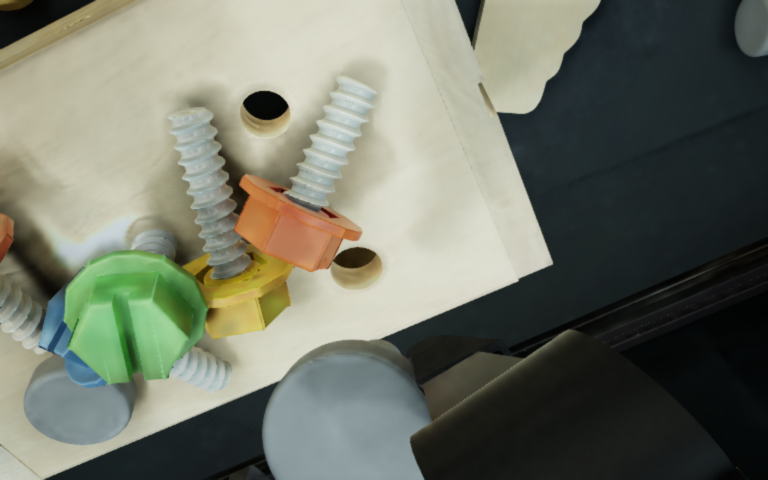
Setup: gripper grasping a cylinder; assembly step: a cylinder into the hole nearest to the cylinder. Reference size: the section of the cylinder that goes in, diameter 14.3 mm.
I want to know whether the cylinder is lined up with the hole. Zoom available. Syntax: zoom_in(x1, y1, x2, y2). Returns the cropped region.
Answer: zoom_in(140, 70, 550, 480)
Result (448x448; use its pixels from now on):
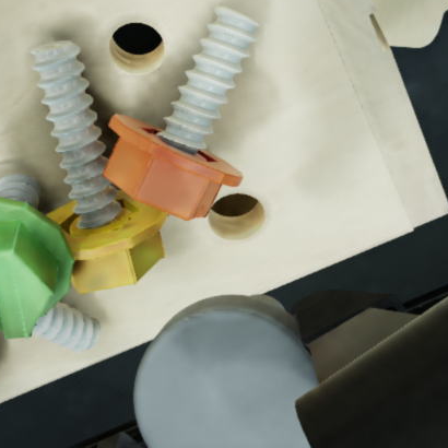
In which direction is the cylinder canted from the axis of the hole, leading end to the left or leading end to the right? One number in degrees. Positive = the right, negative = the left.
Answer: 8
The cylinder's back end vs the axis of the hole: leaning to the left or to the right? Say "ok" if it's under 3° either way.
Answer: Left
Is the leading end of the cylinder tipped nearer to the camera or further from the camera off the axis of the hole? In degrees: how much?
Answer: Further, 31°
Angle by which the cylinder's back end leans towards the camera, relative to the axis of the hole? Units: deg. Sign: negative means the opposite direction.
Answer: 31
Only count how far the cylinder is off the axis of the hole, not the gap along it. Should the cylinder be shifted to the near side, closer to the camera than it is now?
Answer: Yes
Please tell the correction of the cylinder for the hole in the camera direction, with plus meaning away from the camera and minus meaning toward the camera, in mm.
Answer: -1 mm
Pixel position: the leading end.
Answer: (259,323)
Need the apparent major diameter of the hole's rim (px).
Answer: 58 px
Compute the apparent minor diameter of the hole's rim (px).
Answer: 46 px
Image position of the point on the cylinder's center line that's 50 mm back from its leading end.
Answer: (231,393)
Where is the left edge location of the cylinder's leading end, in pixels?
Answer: (230,327)
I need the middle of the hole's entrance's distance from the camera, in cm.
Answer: 21.7 cm
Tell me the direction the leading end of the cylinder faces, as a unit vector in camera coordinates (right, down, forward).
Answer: [0.09, -0.07, 0.99]
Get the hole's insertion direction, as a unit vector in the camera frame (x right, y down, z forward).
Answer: [-0.12, -0.55, 0.83]
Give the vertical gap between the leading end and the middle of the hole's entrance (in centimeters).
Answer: 4.2 cm
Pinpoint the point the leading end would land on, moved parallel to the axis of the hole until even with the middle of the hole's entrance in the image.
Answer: (242,218)
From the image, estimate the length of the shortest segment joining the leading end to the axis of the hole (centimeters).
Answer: 0.2 cm
